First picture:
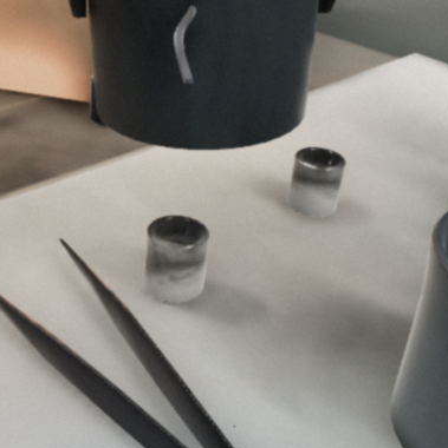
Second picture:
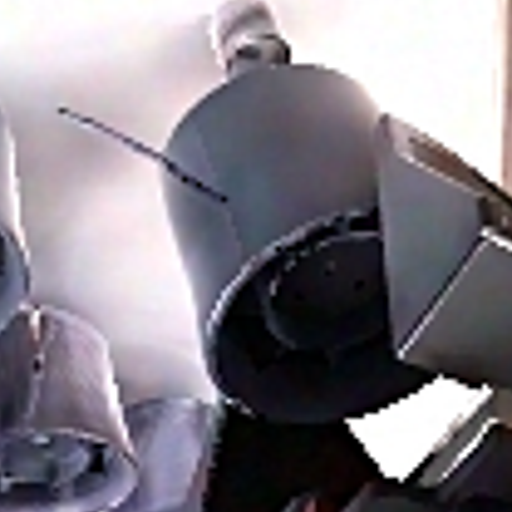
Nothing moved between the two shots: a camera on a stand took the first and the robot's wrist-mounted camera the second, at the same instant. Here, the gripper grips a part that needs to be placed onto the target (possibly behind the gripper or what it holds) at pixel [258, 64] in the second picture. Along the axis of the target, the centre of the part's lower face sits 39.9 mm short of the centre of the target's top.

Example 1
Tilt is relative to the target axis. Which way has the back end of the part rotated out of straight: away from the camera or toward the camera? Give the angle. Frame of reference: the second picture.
Toward the camera, 3°
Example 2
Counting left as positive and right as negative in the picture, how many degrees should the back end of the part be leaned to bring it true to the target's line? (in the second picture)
4°
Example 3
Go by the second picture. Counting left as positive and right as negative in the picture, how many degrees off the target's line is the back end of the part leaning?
-4°
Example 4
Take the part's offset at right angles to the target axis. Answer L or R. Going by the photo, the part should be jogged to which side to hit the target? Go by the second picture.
R
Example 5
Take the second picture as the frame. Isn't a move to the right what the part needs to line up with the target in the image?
Yes
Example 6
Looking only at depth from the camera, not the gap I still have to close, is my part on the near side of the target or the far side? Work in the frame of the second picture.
It's on the near side.
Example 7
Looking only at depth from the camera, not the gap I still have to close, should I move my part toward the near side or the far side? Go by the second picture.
Toward the far side.
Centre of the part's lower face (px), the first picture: [200, 105]
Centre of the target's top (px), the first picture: [178, 230]
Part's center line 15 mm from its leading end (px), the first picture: [201, 47]
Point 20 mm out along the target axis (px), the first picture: [184, 167]
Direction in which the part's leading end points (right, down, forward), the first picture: [-0.01, 0.85, 0.53]
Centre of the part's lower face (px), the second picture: [277, 166]
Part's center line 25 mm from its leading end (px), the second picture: [314, 238]
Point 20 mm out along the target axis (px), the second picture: [278, 112]
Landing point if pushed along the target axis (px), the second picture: [238, 62]
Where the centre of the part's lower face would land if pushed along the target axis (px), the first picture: [186, 239]
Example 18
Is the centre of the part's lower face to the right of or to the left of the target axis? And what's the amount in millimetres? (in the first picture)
2.5 mm right
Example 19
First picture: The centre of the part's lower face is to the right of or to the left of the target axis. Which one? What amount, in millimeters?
2.5 mm right
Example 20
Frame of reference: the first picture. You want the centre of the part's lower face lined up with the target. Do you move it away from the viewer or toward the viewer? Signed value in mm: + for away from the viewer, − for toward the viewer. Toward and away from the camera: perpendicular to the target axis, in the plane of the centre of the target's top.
4.8
